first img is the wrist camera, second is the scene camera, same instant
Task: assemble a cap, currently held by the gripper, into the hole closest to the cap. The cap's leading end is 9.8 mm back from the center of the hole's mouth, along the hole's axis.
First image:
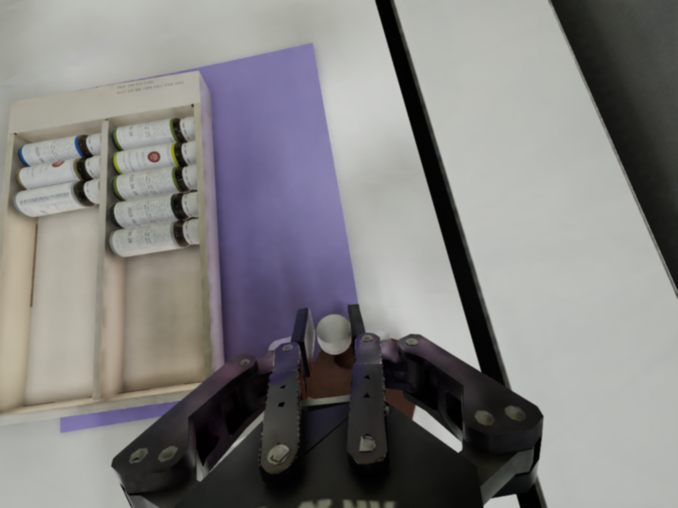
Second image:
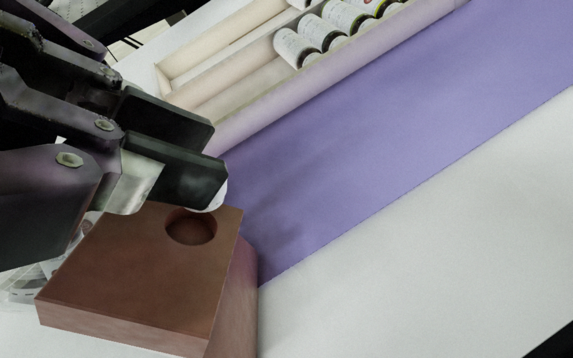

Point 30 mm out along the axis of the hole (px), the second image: (203, 173)
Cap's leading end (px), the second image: (201, 196)
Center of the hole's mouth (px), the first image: (349, 353)
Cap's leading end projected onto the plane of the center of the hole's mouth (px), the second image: (197, 211)
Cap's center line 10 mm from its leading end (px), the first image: (333, 331)
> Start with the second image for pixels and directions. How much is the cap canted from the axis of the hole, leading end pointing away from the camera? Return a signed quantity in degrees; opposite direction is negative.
+3
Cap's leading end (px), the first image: (335, 339)
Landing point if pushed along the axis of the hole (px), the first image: (336, 349)
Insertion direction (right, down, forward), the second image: [-0.32, 0.76, 0.57]
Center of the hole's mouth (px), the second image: (191, 224)
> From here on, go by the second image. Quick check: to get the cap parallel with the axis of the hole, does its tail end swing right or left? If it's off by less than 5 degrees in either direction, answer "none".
Right
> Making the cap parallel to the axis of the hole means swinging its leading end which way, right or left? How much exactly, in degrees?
Left, 7 degrees
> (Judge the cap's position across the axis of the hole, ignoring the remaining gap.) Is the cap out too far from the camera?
Yes
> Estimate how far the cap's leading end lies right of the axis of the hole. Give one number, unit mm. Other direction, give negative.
+1
